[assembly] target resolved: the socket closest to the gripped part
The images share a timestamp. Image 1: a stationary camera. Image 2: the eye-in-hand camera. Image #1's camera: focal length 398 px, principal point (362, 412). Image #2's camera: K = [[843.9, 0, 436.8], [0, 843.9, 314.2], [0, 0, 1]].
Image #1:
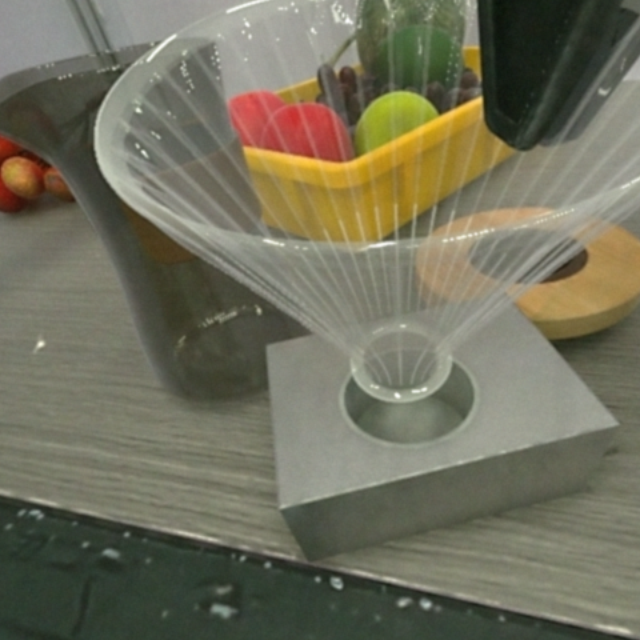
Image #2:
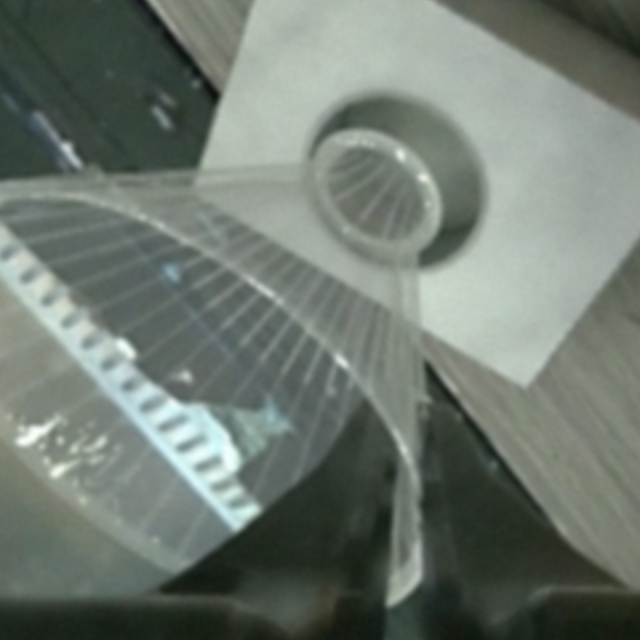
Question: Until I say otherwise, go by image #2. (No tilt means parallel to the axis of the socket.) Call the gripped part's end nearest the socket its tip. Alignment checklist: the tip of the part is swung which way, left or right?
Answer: right
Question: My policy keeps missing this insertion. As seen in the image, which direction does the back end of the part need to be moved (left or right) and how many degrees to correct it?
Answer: Right, 6 degrees
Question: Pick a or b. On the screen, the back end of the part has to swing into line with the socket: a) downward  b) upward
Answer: b
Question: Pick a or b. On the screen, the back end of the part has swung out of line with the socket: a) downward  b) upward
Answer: a
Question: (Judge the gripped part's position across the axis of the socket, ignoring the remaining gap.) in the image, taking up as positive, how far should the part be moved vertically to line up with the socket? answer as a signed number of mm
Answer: -3 mm
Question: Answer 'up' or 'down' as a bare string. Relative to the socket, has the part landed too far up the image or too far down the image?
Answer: up
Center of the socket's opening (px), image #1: (407, 392)
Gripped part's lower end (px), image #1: (400, 361)
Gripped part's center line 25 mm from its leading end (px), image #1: (398, 306)
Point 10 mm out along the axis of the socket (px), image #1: (406, 371)
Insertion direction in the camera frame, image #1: [0.11, 0.66, 0.74]
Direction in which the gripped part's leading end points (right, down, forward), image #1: [0.10, 0.51, 0.86]
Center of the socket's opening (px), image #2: (392, 187)
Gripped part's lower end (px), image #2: (376, 193)
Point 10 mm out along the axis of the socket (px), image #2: (378, 203)
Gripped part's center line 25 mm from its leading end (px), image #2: (325, 252)
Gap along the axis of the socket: 12 mm
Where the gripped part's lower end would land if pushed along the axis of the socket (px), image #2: (393, 174)
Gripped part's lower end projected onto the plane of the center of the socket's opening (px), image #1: (401, 386)
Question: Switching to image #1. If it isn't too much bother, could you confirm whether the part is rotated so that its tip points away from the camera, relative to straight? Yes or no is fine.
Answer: Yes
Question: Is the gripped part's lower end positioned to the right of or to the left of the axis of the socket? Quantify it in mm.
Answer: 2 mm left
